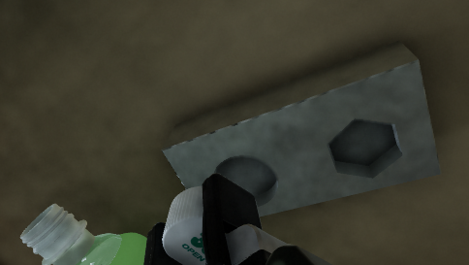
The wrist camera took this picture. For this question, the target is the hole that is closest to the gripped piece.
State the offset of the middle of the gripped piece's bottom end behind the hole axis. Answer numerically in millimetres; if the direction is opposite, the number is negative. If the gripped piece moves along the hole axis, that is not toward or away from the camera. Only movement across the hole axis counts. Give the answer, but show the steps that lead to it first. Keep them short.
Leading end at [207, 215], hole at [244, 183]
Gap along the axis ≈ 32.3 mm
Pushed straight in, it lands at [221, 168]
Its miss has a component of 9.5 px toward the viewer
Scale that way ≈ 1.68 px/mm
Offset = 9.5 / 1.68 = 5.7 mm
=> -5.7

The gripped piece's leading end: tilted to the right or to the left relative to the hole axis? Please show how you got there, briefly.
Leading end at [207, 215]
10 mm back along its center line: [205, 234]
If it were straight, that would be at [202, 233]
The difference has a component of 2.7 px to the right
At about 2.71 px/mm, that's 2.7 / 2.71 = 1.0 mm
Its tail end leans asin(1.0 / 10) = 6° that way, so its leading end points to the left
=> left
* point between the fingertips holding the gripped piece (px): [200, 213]
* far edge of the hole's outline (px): [238, 207]
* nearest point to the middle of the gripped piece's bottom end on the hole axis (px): [236, 232]
